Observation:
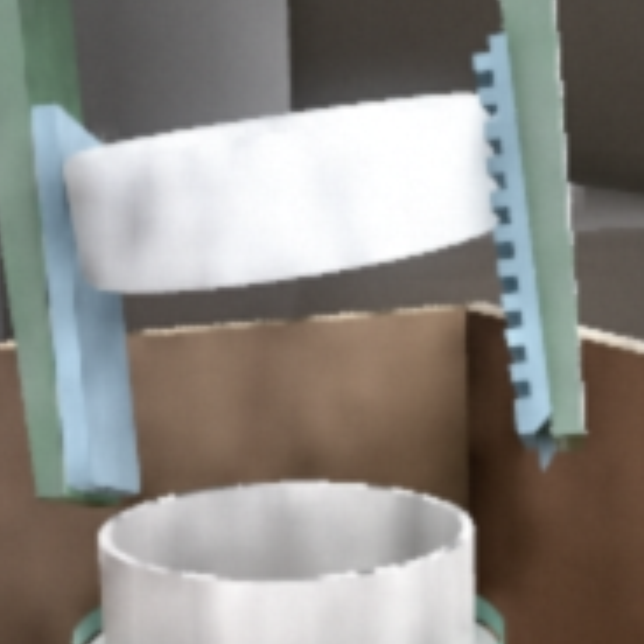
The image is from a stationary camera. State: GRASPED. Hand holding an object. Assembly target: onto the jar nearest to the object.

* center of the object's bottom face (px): (294, 253)
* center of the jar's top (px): (287, 526)
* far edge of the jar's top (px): (286, 481)
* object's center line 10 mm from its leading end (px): (281, 170)
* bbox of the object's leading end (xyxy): [86, 217, 502, 295]
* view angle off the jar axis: 75°
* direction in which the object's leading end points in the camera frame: [0.14, 0.97, 0.22]
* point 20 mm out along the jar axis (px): (282, 355)
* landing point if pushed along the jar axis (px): (300, 491)
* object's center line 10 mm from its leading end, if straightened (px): (292, 169)

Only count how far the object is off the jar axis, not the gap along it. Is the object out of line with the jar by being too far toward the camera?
No

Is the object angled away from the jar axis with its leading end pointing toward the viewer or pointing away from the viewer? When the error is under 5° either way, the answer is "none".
none

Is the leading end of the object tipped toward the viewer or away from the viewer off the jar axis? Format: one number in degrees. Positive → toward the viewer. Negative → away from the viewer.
1

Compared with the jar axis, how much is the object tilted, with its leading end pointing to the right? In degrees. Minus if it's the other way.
7
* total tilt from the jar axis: 7°
